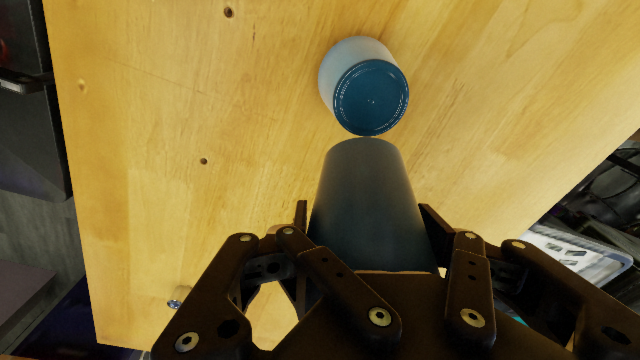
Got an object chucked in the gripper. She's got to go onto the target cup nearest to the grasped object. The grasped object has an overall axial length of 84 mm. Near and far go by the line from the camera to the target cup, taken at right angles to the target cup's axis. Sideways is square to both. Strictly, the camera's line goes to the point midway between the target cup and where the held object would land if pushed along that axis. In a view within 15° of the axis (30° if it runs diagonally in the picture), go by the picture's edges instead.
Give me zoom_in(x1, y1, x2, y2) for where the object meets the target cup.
zoom_in(200, 0, 530, 330)
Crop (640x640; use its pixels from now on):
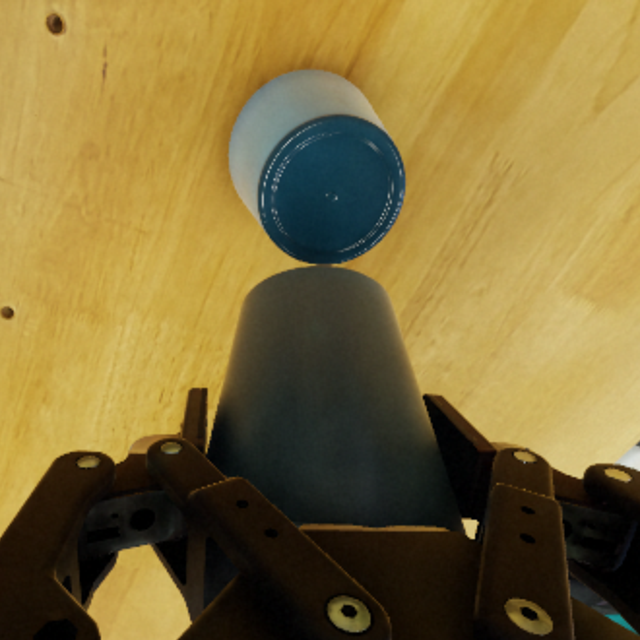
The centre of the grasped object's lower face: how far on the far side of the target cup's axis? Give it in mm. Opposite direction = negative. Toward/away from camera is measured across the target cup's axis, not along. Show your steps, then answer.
Leading end at (314,310), target cup at (332,197)
Gap along the axis ≈ 21.4 mm
Pushed straight on, it lands at (306,286)
Its miss has a component of 69.3 px away from the camera
Scale that way ≈ 2.4 px/mm
Offset = 69.3 / 2.4 = 28.9 mm
Answer: 28.9
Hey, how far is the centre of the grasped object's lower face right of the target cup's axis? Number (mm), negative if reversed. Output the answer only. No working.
-22.6
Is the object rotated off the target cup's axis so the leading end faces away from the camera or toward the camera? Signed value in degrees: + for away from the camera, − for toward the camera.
-24
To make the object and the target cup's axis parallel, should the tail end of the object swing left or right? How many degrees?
right, 16°
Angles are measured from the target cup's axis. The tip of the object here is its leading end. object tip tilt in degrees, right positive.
16
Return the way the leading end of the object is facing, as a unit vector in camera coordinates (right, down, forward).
[0.06, -0.86, 0.50]
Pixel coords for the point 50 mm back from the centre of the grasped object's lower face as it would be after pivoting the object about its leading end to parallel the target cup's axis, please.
(339,391)
